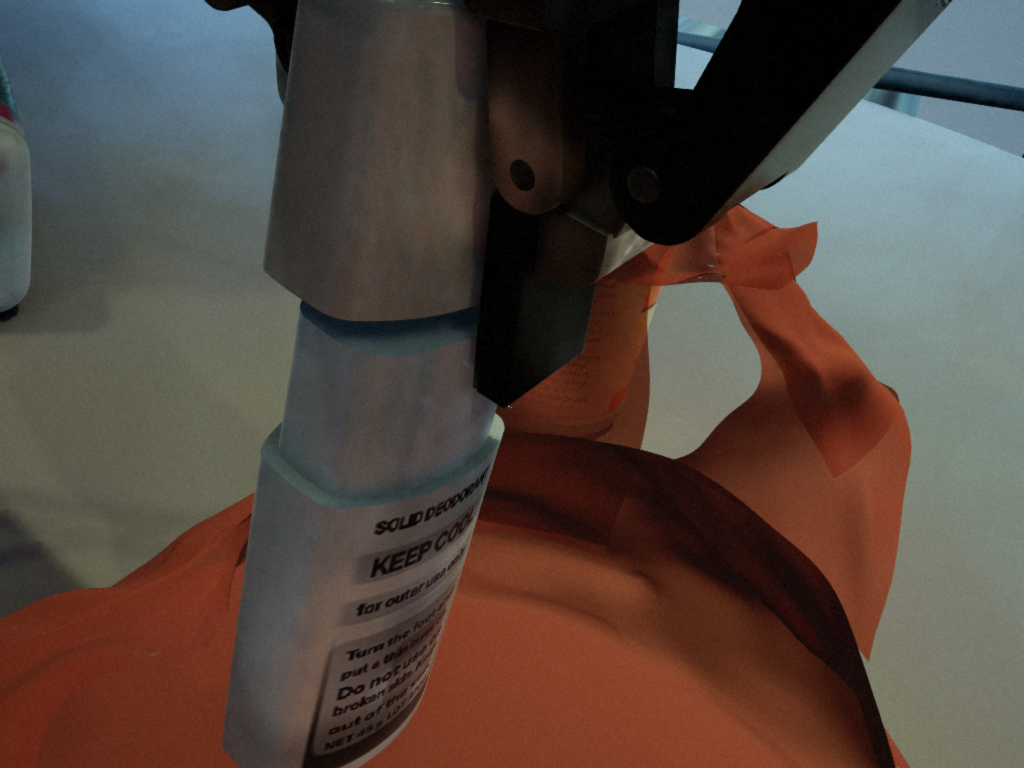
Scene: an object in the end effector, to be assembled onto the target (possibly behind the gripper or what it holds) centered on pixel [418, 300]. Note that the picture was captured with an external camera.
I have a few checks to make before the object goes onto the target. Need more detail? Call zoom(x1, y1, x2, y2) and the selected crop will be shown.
zoom(170, 0, 680, 510)
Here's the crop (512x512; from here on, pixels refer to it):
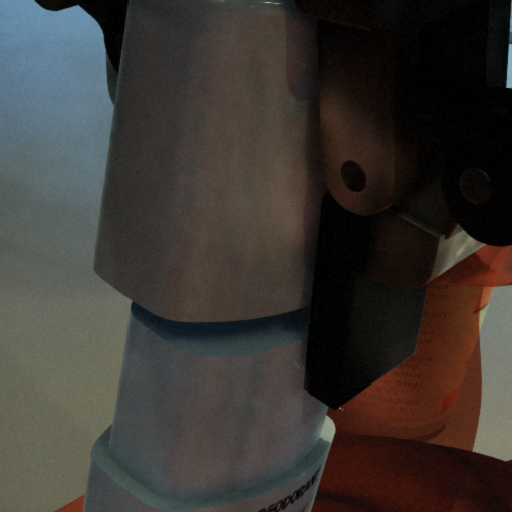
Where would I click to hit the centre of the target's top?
(249,301)
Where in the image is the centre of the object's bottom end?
(234,262)
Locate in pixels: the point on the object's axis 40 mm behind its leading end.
(286,5)
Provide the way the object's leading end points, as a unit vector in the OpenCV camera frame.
[-0.23, 0.82, 0.52]
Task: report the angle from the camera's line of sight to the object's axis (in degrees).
64°
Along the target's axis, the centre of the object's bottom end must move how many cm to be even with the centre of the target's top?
0.56 cm
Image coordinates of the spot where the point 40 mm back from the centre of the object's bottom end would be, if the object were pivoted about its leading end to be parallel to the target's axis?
(285,5)
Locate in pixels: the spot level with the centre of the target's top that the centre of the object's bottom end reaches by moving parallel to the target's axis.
(228,294)
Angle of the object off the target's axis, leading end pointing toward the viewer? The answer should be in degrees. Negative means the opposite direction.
0
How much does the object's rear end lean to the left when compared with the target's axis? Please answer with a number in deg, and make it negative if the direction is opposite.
0
